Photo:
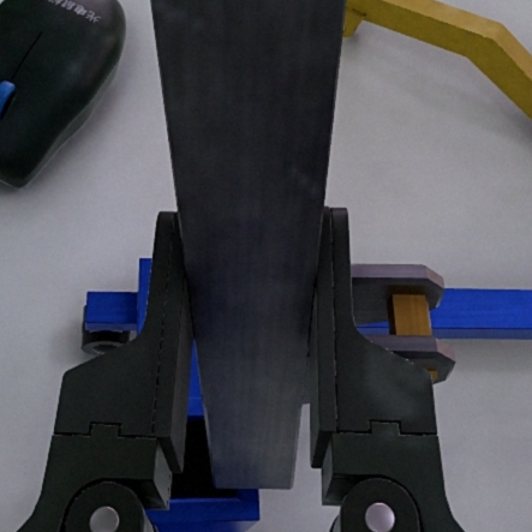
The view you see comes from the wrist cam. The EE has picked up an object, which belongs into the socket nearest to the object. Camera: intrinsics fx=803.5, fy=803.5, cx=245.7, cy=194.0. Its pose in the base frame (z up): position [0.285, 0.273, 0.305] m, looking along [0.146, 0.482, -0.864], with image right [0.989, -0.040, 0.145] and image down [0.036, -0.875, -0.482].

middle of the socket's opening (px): (198, 457)
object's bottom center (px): (253, 450)
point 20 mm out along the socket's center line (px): (205, 441)
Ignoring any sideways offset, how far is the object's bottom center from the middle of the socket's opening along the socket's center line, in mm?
Hard to tell from nearly end-on: probably 0 to 21 mm. A look from the side would settle it.
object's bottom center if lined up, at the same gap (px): (201, 449)
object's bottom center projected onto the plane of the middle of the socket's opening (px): (248, 458)
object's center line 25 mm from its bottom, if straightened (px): (270, 428)
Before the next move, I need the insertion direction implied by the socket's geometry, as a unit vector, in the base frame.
[0.00, 0.00, -1.00]
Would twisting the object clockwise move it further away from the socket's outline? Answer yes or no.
Yes
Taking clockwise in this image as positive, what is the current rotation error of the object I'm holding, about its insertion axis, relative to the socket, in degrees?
+4°
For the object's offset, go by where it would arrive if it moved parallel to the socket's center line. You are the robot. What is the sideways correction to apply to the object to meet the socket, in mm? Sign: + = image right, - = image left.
-13.5 mm
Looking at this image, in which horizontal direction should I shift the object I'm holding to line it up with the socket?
To the left.
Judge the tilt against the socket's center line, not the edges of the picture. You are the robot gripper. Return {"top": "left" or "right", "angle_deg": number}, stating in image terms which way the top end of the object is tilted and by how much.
{"top": "left", "angle_deg": 9}
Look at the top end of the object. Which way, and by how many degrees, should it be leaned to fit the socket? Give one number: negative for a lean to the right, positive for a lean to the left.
-9°
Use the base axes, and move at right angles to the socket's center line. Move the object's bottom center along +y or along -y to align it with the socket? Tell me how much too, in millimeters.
+y, 0.3 mm
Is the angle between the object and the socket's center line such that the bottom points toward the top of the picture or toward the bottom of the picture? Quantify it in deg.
down, 9 degrees
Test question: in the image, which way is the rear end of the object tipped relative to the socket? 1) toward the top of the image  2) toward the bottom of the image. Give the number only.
1
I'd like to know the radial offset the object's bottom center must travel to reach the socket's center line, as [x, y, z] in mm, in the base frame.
[-13.5, 0.3, 0.0]
